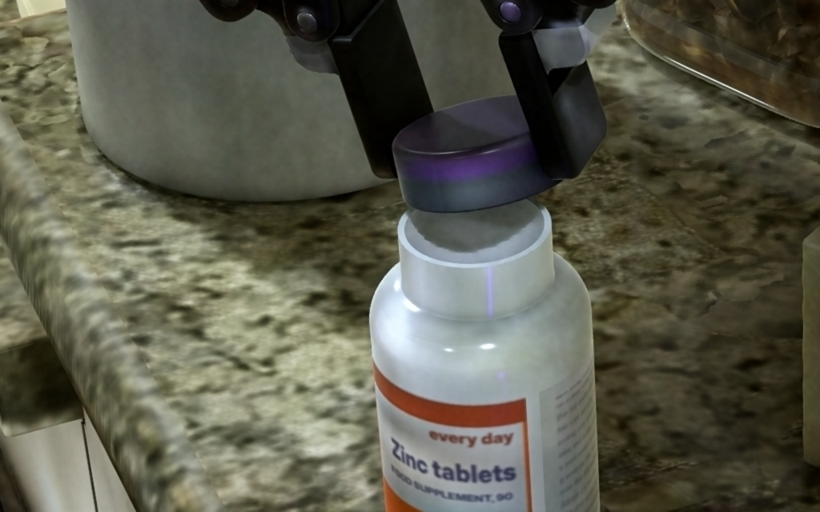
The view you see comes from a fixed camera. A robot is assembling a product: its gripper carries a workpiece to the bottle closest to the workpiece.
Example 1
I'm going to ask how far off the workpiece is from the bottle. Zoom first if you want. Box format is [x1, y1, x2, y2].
[380, 40, 680, 340]
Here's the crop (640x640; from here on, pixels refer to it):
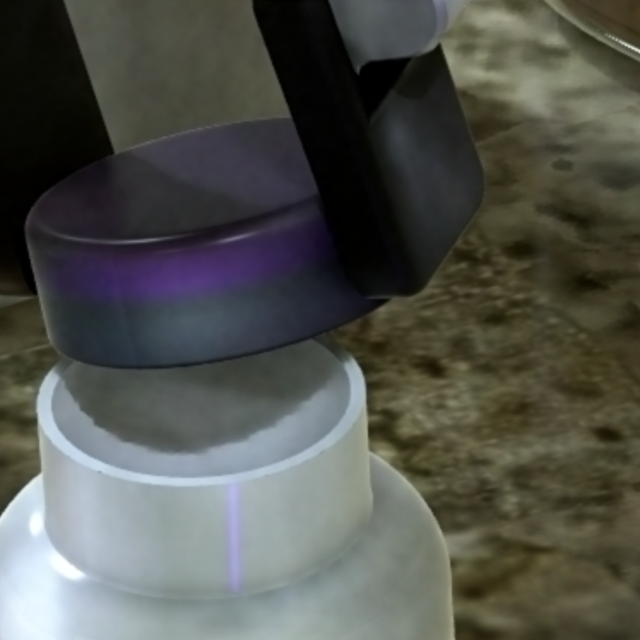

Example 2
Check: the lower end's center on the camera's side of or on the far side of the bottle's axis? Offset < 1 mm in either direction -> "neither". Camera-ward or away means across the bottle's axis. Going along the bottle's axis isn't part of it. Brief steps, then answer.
Lower end at (235, 300), bottle at (200, 396)
Gap along the axis ≈ 5.8 mm
Pushed straight on, it lands at (237, 348)
Its miss has a component of 45.3 px away from the camera
Scale that way ≈ 5.07 px/mm
Offset = 45.3 / 5.07 = 8.9 mm
So: far side

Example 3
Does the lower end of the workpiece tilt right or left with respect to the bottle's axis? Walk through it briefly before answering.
Lower end at (235, 300)
10 mm back along its center line: (215, 211)
If it were straight, that would be at (229, 218)
The difference has a component of 14.3 px left
At about 9.7 px/mm, that's 14.3 / 9.7 = 1.5 mm
Its tail end leans asin(1.5 / 10) = 9° that way, so its lower end points right
So: right

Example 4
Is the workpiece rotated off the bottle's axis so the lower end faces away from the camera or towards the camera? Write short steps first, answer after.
If it were straight, the workpiece would be seen about 59° from end-on
It's seen about 72° from end-on
Its tail end leans 72 - 59 = 13° away from the camera, so its lower end points towards the camera
So: towards

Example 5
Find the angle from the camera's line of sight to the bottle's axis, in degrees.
58°

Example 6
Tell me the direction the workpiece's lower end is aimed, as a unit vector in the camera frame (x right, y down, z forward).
[0.21, 0.92, 0.32]

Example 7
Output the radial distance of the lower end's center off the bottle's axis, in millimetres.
9.9 mm
